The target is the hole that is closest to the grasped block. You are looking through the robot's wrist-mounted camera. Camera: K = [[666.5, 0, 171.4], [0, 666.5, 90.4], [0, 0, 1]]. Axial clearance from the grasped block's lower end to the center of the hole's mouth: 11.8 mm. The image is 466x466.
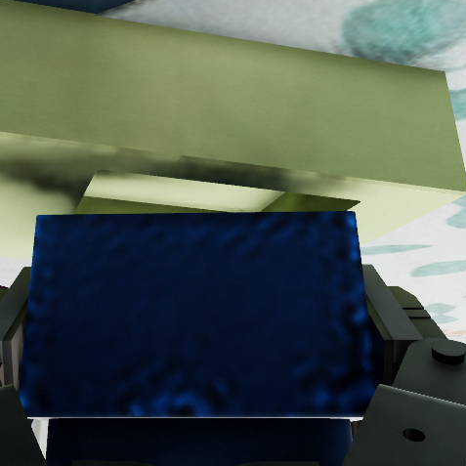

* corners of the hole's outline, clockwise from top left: [97, 169], [362, 201], [258, 263], [57, 245]
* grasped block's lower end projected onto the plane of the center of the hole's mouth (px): [196, 205]
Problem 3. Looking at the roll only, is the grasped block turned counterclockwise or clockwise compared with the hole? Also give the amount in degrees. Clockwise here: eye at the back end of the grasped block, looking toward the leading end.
counterclockwise, 19 deg
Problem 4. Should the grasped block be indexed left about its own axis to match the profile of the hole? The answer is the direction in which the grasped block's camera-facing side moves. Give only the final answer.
no
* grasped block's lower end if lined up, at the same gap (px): [193, 269]
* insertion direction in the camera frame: [0.02, -0.88, 0.48]
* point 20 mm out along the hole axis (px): [193, 302]
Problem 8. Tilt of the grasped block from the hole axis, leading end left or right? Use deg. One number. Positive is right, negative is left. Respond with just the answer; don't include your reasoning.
-1
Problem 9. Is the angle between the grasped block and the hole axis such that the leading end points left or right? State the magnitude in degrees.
left, 1 deg
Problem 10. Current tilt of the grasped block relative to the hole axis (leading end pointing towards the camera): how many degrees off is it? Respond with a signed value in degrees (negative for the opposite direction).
1
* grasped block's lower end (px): [196, 253]
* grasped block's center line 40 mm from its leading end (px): [199, 442]
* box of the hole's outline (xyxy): [57, 169, 362, 263]
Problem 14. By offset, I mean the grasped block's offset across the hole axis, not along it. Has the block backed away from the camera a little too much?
No
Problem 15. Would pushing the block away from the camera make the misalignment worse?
No
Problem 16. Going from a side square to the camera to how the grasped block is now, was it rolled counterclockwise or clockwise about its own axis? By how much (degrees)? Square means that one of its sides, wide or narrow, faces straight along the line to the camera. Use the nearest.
counterclockwise, 1 deg
